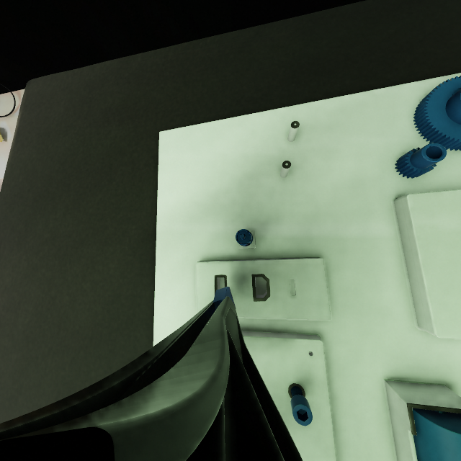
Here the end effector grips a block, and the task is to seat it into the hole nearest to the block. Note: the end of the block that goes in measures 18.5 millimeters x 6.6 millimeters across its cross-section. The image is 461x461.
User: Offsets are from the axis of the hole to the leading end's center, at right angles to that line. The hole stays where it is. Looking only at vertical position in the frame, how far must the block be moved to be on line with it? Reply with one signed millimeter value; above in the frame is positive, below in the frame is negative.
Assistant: +6 mm
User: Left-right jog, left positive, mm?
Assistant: 10 mm
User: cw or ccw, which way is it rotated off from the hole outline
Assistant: ccw
